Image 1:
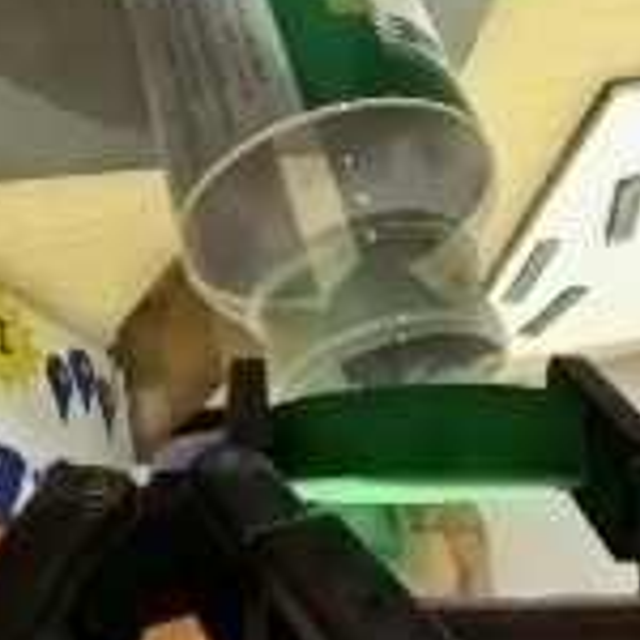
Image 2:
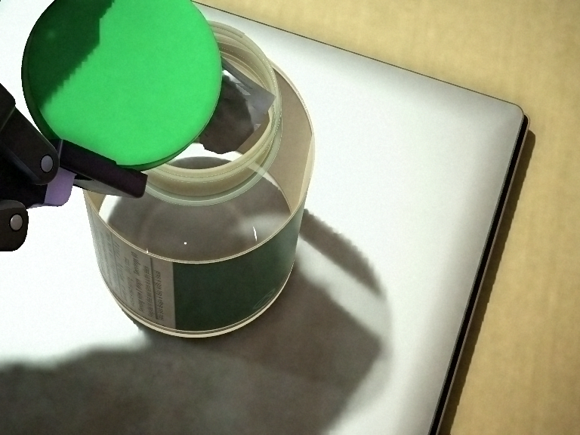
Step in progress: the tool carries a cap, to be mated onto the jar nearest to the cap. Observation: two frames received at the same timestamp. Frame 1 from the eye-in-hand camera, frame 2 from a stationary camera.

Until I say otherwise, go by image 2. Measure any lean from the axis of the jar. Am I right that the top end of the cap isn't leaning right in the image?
No
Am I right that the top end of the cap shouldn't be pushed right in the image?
Yes
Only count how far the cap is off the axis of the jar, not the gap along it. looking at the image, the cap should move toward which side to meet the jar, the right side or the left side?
the right side
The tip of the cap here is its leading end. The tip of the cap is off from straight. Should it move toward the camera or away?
toward
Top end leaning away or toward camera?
toward
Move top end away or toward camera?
away
